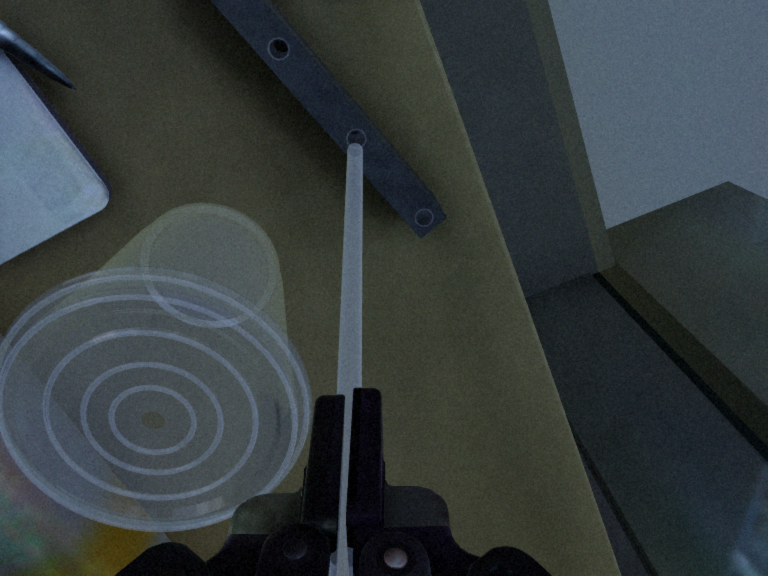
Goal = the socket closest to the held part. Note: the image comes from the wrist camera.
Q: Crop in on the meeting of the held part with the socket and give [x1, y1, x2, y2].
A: [290, 90, 390, 190]
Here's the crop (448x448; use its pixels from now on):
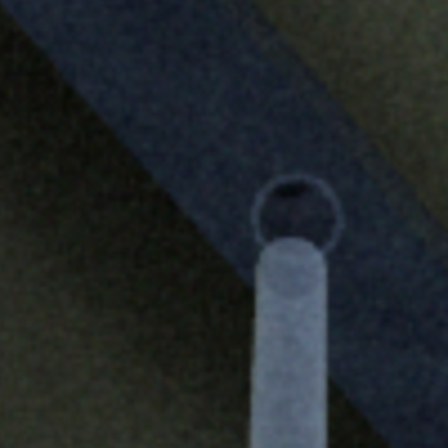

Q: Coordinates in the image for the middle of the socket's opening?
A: [297, 219]

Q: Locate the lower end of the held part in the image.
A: [291, 268]

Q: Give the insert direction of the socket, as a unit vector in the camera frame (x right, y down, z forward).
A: [-0.09, -0.43, 0.90]

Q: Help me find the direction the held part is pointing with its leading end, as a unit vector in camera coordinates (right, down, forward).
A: [-0.02, -0.64, 0.77]

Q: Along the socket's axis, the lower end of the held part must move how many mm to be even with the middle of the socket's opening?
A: Hard to tell from nearly end-on: about 0 to 21 mm. A look from the side would help.

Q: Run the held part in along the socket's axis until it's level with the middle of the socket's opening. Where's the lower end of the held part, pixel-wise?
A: [290, 262]

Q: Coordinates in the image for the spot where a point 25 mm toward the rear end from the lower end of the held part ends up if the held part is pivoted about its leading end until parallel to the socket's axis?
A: [307, 342]

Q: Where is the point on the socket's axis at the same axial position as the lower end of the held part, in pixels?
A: [298, 225]

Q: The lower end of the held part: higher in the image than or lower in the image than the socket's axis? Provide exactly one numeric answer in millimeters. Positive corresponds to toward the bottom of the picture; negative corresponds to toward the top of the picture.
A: 4

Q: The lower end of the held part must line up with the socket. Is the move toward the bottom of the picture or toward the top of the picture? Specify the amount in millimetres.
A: Up, 4 mm

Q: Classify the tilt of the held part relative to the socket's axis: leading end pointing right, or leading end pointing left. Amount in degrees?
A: Right, 4°

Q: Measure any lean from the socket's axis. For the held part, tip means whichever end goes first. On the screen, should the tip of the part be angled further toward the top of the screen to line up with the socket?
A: No

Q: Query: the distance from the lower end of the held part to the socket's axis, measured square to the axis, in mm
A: 4 mm
